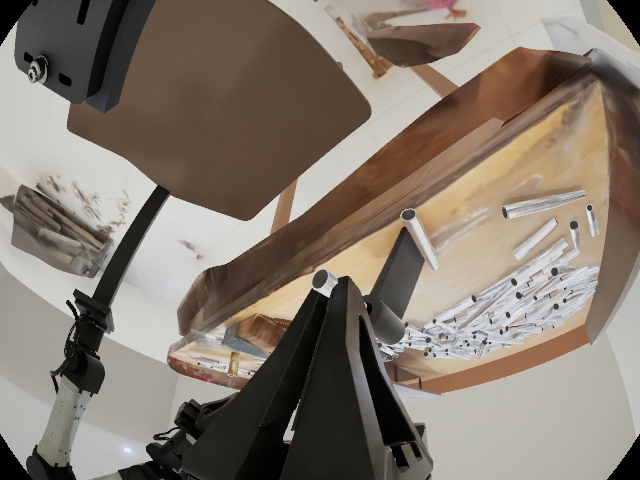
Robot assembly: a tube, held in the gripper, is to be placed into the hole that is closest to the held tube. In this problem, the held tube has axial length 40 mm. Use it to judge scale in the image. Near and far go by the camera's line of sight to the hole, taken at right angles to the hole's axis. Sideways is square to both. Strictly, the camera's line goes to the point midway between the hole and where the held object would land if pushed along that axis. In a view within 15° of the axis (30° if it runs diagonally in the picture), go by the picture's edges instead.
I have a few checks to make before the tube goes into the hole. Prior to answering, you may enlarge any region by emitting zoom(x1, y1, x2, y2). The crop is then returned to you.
zoom(330, 270, 430, 370)
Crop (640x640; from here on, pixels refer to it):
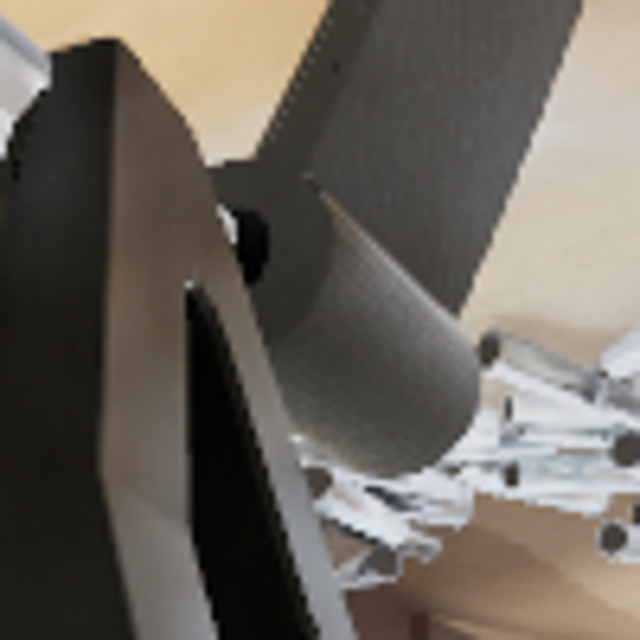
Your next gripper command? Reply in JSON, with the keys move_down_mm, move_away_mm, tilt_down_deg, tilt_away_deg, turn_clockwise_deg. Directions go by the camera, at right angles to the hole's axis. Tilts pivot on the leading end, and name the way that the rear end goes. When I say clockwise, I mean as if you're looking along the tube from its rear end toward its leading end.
{"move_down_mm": -0.6, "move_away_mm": 4.8, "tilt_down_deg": -2, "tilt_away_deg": 10, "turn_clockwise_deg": 0}
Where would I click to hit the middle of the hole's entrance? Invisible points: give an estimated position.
(229, 256)
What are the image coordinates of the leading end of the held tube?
(202, 243)
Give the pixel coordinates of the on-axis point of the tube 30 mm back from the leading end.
(17, 115)
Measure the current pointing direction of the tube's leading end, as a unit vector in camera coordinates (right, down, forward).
[0.49, 0.47, 0.73]
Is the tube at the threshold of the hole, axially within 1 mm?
No
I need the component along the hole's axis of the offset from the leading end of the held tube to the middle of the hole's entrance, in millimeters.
10.7 mm
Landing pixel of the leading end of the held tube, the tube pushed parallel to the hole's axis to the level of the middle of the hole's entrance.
(262, 292)
